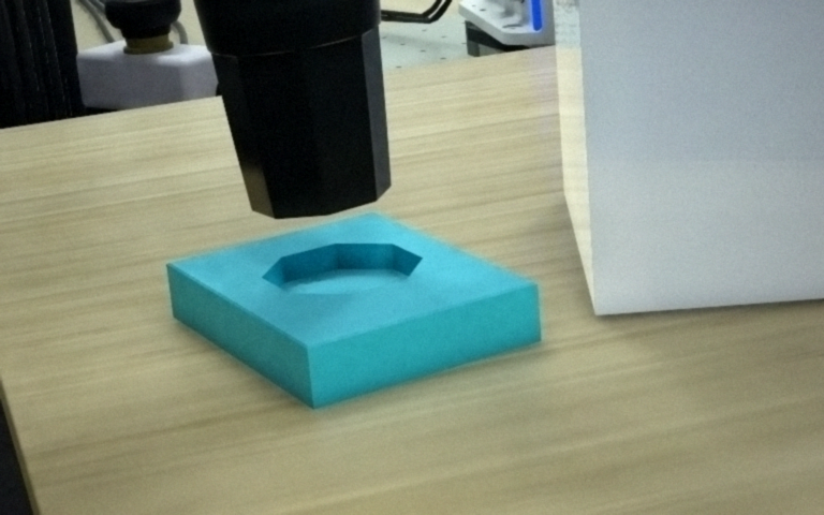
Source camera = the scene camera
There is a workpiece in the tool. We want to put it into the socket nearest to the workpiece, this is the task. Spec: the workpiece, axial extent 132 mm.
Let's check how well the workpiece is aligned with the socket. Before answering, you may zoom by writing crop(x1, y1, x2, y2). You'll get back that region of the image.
crop(170, 0, 640, 470)
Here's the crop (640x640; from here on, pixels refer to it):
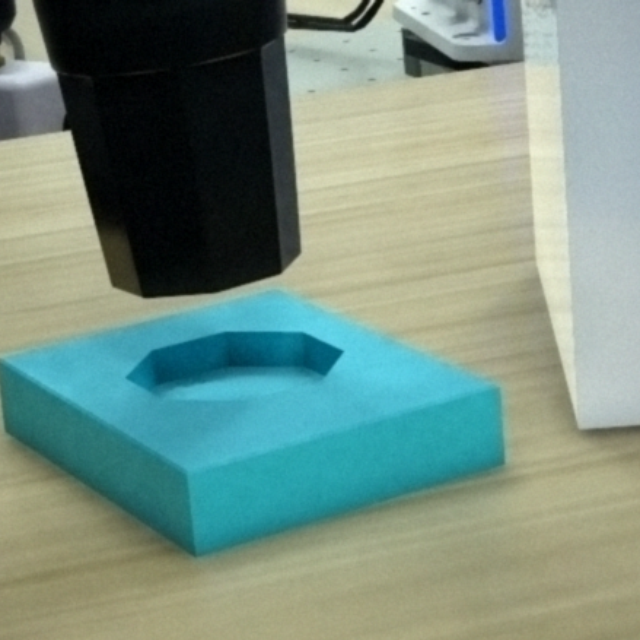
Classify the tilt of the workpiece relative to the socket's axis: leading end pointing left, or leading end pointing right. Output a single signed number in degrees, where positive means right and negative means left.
4
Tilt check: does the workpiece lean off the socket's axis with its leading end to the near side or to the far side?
near side
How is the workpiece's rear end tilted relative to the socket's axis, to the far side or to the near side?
far side
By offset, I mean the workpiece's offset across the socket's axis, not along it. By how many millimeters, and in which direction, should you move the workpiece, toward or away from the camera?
4.2 mm toward the camera
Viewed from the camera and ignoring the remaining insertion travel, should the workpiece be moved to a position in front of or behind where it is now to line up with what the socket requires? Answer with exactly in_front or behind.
in_front
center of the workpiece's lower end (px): [207, 270]
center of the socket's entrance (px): [235, 364]
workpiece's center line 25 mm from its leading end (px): [192, 184]
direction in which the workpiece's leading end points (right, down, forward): [0.15, 0.95, 0.28]
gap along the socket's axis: 2.68 cm
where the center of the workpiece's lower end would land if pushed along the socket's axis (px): [216, 361]
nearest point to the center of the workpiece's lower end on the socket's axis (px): [226, 273]
